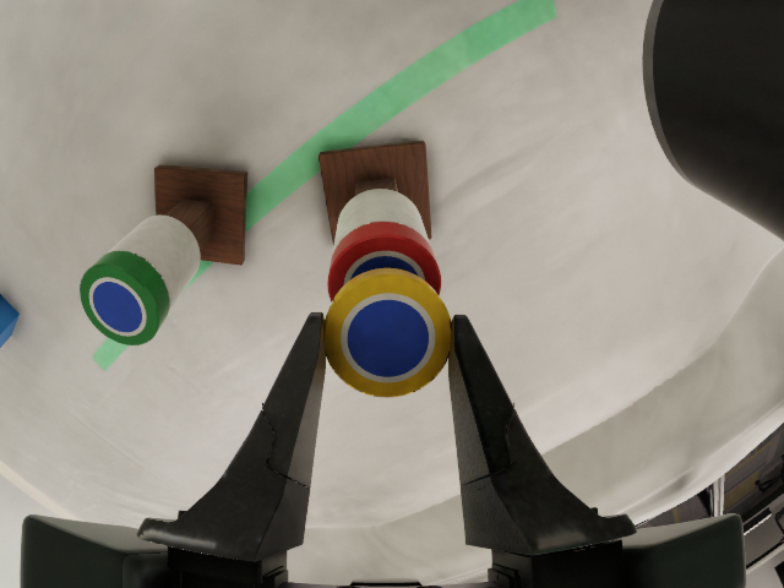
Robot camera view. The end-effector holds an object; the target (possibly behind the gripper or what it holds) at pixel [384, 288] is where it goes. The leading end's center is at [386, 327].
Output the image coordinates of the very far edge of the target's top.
[388, 334]

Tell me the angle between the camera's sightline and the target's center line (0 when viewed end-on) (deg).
31 degrees

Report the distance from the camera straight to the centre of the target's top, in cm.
14.3 cm

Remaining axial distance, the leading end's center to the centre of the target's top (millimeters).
12.8 mm

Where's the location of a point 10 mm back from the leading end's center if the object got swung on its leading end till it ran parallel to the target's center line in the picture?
[388, 345]

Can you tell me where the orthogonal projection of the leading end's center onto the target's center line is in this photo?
[386, 308]

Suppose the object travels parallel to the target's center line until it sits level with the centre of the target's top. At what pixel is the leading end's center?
[385, 306]

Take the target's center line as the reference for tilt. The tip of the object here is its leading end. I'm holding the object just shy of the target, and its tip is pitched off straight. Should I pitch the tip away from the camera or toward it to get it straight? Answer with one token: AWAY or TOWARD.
TOWARD

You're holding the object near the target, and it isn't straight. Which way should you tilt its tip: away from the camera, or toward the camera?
toward

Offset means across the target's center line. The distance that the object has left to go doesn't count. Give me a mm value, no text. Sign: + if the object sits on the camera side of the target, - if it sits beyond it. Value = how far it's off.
-7.7

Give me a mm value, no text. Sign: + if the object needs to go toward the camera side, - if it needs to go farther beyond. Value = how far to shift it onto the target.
7.7
